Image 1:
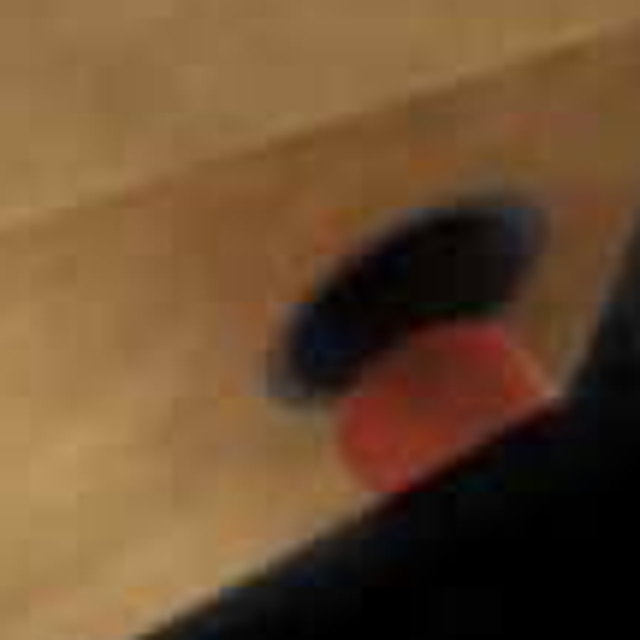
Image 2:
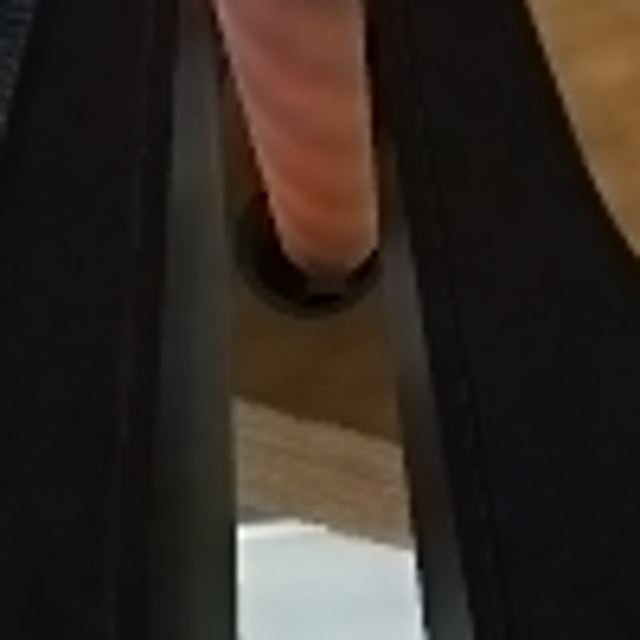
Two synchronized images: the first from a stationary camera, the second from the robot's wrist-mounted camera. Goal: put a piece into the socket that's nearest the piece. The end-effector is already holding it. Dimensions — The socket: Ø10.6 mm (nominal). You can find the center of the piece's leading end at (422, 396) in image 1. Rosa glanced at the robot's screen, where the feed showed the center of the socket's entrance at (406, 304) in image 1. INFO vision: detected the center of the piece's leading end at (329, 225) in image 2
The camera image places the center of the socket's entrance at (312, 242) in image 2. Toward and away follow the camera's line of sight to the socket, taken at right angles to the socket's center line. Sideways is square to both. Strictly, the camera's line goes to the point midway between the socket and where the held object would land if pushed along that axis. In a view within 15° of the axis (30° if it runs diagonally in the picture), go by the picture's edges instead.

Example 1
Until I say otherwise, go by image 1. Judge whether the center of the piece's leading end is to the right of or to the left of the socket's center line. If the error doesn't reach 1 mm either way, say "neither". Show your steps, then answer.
Leading end at (422, 396), socket at (406, 304)
Gap along the axis ≈ 3.6 mm
Pushed straight in, it lands at (373, 325)
Its miss has a component of 39.8 px left
Scale that way ≈ 25.88 px/mm
Offset = 39.8 / 25.88 = 1.5 mm
Answer: left

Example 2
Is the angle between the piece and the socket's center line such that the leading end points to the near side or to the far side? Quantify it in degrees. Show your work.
Leading end at (422, 396)
10 mm back along its center line: (559, 585)
If it were straight, that would be at (563, 601)
The difference has a component of 13.3 px to the near side
At about 10.15 px/mm, that's 13.3 / 10.15 = 1.3 mm
Its back end leans asin(1.3 / 10) = 7° that way, so its leading end points to the far side
Answer: 7° to the far side

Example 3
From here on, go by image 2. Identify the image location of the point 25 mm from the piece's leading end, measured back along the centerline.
(322, 178)

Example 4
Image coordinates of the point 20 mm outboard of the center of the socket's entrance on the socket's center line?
(302, 173)

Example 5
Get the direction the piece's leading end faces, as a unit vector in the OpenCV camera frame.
[-0.04, 0.29, 0.96]

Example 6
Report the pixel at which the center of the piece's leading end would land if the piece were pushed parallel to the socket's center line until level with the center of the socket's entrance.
(330, 237)

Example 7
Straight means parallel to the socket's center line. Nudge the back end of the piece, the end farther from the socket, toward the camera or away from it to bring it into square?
Away from it
